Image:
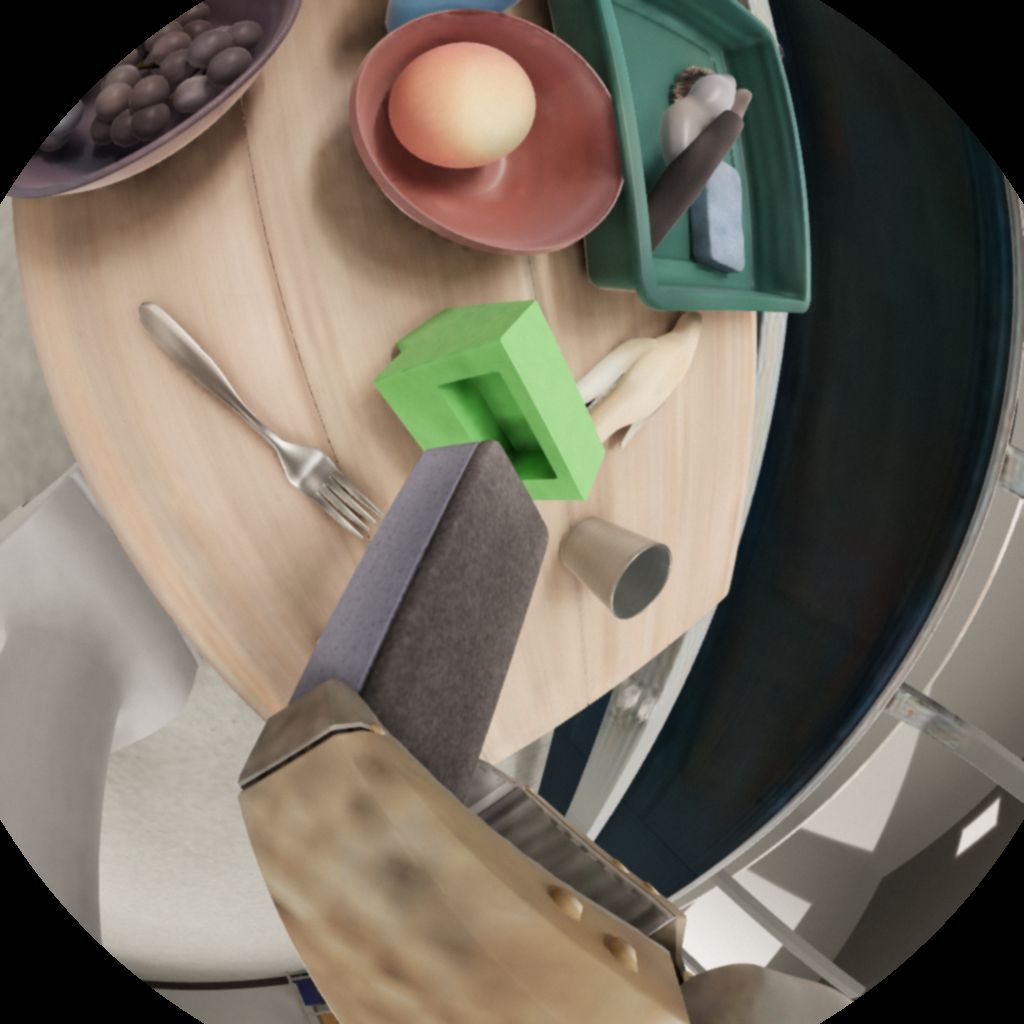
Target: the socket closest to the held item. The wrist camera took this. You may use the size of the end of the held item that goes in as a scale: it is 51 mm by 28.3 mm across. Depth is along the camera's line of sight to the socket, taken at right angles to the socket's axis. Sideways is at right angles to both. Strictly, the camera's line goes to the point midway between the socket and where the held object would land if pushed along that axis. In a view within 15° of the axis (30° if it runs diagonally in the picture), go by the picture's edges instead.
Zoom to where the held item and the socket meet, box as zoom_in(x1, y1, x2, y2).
zoom_in(230, 290, 750, 810)
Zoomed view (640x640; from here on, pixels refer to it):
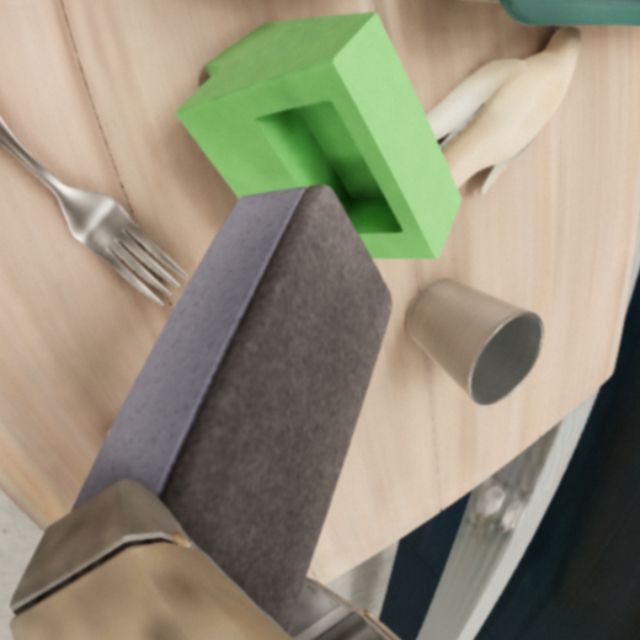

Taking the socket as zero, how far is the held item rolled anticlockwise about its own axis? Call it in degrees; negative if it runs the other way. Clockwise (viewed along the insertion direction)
-4

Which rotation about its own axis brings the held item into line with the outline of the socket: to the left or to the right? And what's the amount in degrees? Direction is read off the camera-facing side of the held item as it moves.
4 deg left

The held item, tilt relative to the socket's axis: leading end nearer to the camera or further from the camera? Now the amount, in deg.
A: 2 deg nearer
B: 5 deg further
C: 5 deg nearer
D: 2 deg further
B

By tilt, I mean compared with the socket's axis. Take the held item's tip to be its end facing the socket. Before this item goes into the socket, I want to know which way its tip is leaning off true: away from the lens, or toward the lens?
Away from the lens

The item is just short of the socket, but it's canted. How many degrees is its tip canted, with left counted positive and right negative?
+6°

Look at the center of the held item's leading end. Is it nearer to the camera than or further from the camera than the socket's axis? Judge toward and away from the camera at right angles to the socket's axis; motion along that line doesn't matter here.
nearer
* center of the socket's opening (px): [330, 175]
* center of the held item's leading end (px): [324, 246]
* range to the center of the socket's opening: 16.8 cm
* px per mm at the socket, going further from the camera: 1.9
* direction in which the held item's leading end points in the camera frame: [0.29, -0.77, 0.57]
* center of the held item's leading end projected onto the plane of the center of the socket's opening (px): [360, 184]
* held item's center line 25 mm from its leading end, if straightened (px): [284, 314]
